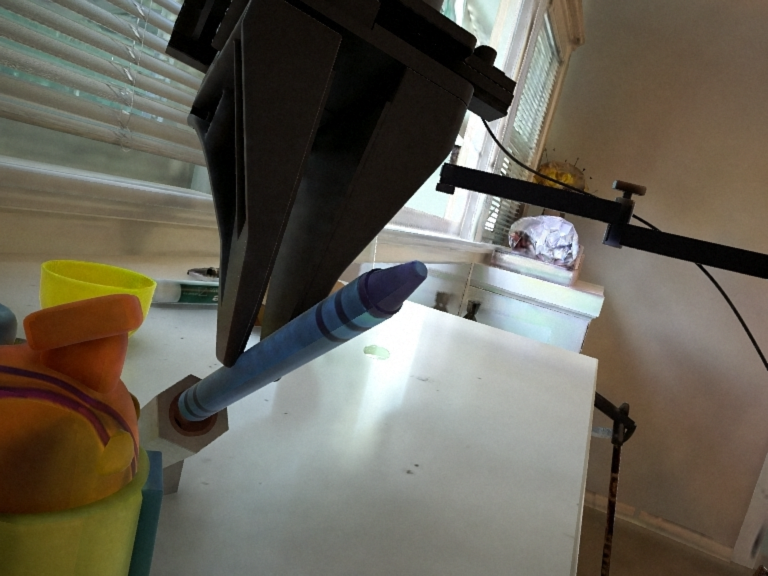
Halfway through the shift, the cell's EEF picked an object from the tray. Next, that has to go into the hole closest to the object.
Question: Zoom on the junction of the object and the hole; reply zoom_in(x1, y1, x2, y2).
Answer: zoom_in(130, 360, 250, 480)
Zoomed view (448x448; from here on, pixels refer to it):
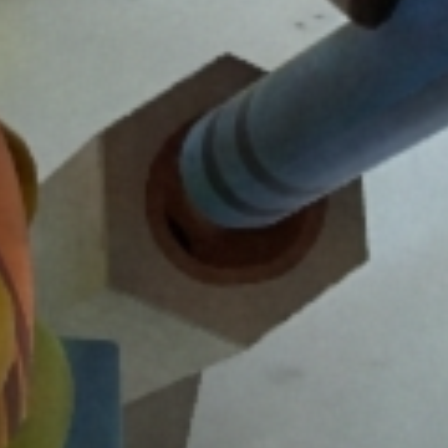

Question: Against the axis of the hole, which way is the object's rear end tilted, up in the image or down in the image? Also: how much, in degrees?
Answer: Up, 4°

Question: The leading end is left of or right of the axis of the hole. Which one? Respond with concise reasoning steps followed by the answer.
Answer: Leading end at (241, 167), hole at (238, 196)
Gap along the axis ≈ 3.3 mm
Pushed straight in, it lands at (228, 176)
Its miss has a component of 12.5 px left
Scale that way ≈ 14.6 px/mm
Offset = 12.5 / 14.6 = 0.9 mm
Final answer: Left

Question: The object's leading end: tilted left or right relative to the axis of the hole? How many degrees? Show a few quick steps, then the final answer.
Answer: Leading end at (241, 167)
20 mm back along its center line: (369, 90)
If it were straight, that would be at (329, 107)
The difference has a component of 39.5 px right
At about 16.08 px/mm, that's 39.5 / 16.08 = 2.5 mm
Its rear end leans asin(2.5 / 20) = 7° that way, so its leading end points left
Final answer: Left, 7°

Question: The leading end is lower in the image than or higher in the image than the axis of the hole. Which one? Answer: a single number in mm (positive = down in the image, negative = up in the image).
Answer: -1.3

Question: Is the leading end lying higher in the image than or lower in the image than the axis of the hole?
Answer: Higher

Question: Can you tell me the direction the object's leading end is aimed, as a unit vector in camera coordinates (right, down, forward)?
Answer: [-0.62, 0.37, 0.69]
